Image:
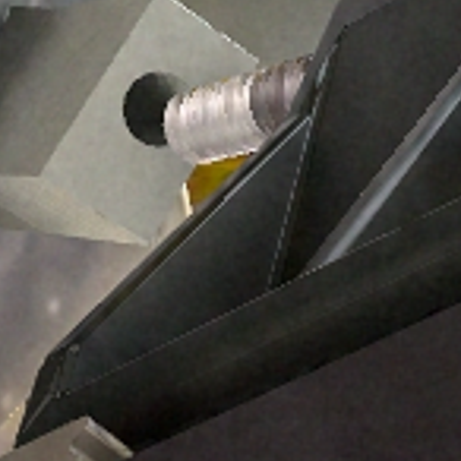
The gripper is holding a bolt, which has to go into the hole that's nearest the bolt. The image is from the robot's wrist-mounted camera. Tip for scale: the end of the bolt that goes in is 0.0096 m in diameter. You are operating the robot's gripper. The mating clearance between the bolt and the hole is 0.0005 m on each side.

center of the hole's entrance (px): [159, 109]
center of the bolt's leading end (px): [190, 128]
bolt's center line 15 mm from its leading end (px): [267, 107]
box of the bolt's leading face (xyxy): [158, 90, 220, 165]
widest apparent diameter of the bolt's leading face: 76 px
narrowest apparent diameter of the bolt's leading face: 60 px
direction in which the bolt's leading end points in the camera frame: [-0.79, 0.19, 0.58]
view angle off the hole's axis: 22°
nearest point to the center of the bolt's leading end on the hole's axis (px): [223, 106]
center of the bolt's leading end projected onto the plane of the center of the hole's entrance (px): [128, 129]
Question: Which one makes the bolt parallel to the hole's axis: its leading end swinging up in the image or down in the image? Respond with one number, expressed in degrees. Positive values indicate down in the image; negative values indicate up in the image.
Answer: -8
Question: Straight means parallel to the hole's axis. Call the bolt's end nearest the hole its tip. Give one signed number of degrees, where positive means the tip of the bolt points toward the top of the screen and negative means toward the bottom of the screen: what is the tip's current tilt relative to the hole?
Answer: -8
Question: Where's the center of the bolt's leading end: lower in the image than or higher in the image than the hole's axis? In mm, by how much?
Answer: lower, 2.7 mm
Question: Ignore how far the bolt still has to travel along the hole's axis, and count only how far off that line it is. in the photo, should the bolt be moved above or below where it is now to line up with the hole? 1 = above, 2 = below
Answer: 1
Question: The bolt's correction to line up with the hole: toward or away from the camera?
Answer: Away
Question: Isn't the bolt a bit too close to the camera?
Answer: Yes
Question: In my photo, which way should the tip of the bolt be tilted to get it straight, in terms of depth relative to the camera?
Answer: Away from the camera
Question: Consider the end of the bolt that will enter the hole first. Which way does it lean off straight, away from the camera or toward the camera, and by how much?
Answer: Toward the camera, 15°
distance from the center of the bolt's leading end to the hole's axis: 5.4 mm
